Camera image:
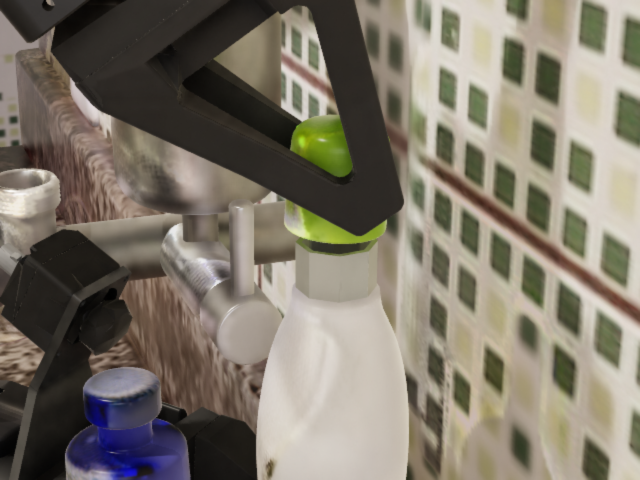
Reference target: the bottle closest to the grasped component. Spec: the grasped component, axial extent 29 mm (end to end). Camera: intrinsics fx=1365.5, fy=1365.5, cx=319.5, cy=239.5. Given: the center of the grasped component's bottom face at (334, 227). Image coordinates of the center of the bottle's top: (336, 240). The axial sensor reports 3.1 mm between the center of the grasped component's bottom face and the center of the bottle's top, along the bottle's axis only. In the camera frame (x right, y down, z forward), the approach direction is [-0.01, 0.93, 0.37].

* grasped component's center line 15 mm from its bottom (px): (339, 172)
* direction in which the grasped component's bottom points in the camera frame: [-0.07, 0.93, 0.35]
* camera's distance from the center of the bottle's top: 35.3 cm
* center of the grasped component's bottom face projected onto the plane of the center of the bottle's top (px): (334, 238)
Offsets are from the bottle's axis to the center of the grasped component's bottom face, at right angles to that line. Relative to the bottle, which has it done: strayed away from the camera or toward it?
away
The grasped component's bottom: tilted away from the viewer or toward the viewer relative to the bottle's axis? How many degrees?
toward, 1.1 degrees
